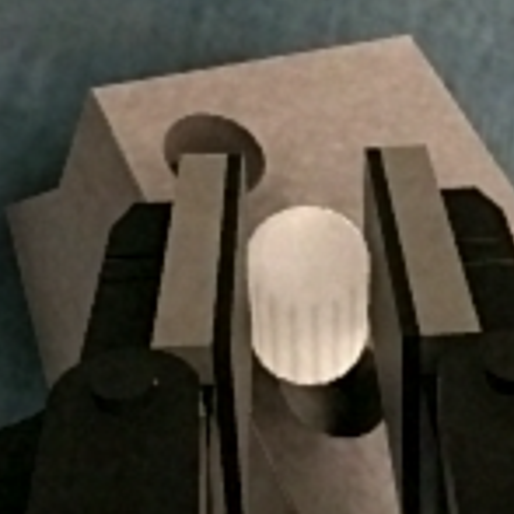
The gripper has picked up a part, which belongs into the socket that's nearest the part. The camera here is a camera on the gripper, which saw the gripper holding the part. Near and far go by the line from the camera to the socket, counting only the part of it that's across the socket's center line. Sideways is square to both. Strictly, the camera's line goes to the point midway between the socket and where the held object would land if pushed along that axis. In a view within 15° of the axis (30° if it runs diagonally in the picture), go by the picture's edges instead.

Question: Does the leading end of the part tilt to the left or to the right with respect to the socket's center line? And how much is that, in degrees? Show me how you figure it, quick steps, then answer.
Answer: Leading end at (308, 337)
10 mm back along its center line: (307, 292)
If it were straight, that would be at (336, 293)
The difference has a component of 24.7 px to the left
At about 8.84 px/mm, that's 24.7 / 8.84 = 2.8 mm
Its rear end leans asin(2.8 / 10) = 16° that way, so its leading end points to the right
=> 16° right
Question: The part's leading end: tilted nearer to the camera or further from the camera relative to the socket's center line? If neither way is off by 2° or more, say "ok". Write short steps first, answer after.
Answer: Leading end at (308, 337)
10 mm back along its center line: (307, 292)
If it were straight, that would be at (336, 293)
The difference has a component of 12.5 px nearer to the camera
At about 6.95 px/mm, that's 12.5 / 6.95 = 1.8 mm
Its rear end leans asin(1.8 / 10) = 10° that way, so its leading end points further from the camera
=> Further
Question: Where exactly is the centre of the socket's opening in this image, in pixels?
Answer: (335, 382)
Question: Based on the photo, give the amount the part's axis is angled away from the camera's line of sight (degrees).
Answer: 30
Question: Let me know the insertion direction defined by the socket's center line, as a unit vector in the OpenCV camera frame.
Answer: [-0.31, 0.65, 0.69]
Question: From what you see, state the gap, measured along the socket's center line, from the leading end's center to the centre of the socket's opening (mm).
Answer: 4.3
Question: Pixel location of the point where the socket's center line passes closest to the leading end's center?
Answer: (347, 364)
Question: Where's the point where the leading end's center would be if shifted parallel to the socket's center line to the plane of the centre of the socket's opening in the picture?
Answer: (297, 355)
